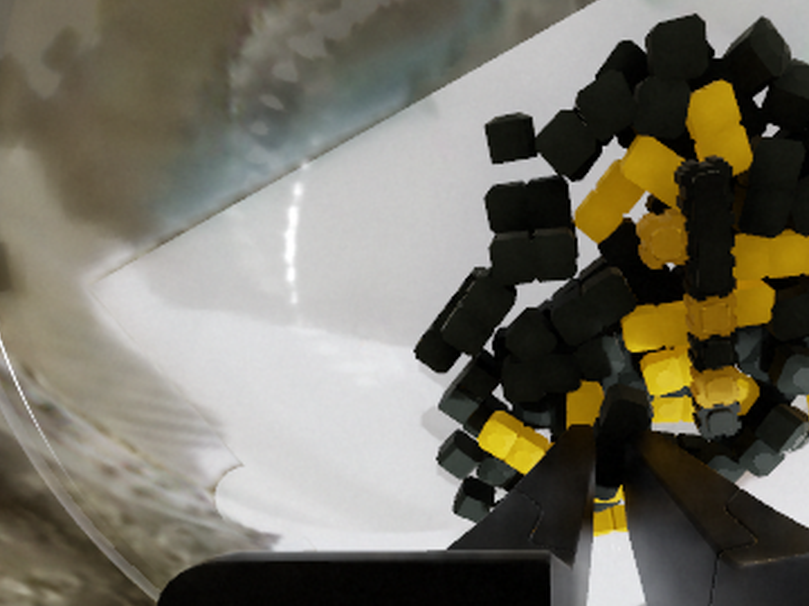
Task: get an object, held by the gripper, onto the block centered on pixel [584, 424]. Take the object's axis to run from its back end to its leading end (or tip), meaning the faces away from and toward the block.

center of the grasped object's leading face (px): [610, 435]
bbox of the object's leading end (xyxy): [571, 380, 652, 483]
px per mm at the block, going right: 4.7
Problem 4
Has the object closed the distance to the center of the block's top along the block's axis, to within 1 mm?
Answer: no
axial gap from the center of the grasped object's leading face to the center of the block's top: 5.0 mm
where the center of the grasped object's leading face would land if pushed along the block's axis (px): [608, 422]
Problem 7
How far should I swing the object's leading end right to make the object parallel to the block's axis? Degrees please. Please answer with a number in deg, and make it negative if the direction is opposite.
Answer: -1
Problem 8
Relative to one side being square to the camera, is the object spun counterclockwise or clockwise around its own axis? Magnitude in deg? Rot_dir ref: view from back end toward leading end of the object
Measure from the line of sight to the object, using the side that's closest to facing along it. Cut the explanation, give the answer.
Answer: 29° clockwise
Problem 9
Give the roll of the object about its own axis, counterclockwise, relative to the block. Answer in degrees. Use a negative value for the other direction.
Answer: -17
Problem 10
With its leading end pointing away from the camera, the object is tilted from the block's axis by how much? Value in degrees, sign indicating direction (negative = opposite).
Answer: -1
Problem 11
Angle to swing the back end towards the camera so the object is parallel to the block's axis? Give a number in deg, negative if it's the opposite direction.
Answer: 1
